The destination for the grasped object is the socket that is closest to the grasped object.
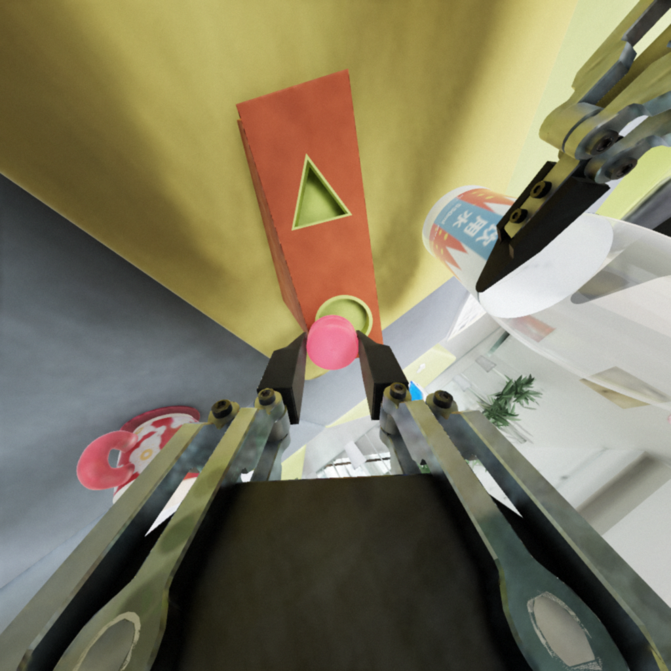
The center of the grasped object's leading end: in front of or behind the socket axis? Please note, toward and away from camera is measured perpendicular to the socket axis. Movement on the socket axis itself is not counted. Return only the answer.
behind
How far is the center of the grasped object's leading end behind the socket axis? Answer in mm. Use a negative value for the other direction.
6
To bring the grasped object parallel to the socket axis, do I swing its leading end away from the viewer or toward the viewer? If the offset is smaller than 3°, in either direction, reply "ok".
ok
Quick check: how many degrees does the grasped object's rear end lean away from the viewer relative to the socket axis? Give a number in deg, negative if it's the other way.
-0.5
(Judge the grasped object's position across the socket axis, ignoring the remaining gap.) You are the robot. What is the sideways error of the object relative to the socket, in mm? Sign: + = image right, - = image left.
-9 mm
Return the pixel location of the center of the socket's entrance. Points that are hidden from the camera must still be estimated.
[343, 323]
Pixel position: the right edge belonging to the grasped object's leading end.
[355, 334]
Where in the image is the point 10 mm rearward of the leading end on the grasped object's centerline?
[332, 343]
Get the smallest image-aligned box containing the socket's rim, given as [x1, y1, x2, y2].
[318, 298, 369, 345]
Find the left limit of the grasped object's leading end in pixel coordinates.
[308, 338]
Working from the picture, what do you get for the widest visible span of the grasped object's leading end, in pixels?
47
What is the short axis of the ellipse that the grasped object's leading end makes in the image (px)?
42
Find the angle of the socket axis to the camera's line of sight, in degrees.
23.5
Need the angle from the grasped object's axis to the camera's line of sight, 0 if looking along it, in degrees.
26.6
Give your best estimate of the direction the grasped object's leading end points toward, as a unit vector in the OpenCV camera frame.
[-0.04, -0.44, 0.90]
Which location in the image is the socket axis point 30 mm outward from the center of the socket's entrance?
[347, 344]
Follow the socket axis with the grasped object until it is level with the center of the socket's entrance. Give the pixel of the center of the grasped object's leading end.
[332, 332]
